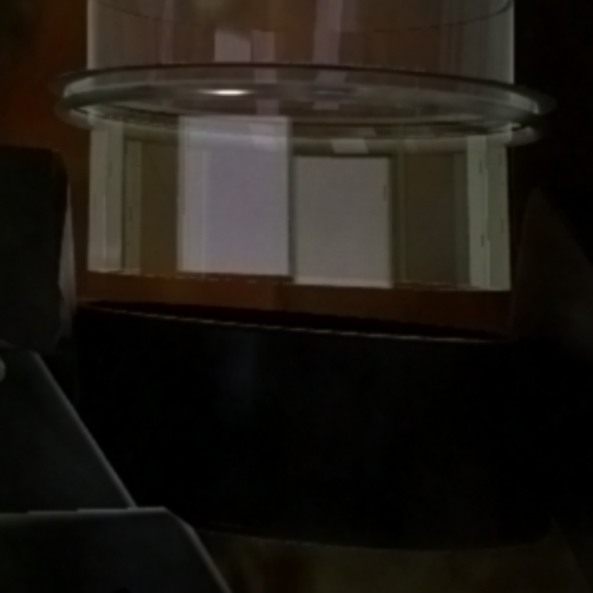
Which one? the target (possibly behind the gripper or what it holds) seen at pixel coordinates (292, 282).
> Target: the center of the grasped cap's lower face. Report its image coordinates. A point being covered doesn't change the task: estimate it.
(295, 316)
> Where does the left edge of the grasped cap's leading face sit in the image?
(65, 300)
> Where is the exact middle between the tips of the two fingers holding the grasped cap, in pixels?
(278, 269)
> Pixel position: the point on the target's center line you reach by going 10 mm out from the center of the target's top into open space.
(291, 410)
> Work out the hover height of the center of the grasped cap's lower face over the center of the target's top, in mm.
3
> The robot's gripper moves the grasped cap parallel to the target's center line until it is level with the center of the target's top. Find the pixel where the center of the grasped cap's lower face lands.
(296, 283)
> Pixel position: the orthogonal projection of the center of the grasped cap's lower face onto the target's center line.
(292, 315)
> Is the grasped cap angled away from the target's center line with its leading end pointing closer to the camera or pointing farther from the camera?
Closer
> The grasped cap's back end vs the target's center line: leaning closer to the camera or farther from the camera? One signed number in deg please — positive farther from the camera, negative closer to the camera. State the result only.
3.1
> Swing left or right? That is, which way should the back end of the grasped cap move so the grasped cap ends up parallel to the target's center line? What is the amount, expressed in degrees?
0.3° right
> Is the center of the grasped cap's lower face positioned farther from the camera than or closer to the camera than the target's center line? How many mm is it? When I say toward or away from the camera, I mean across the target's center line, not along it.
Unclear from this view: probably between 9 mm closer and 18 mm farther. I'd look again from closer, or from another side.
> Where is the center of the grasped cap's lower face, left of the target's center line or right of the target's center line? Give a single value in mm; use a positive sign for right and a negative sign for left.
0
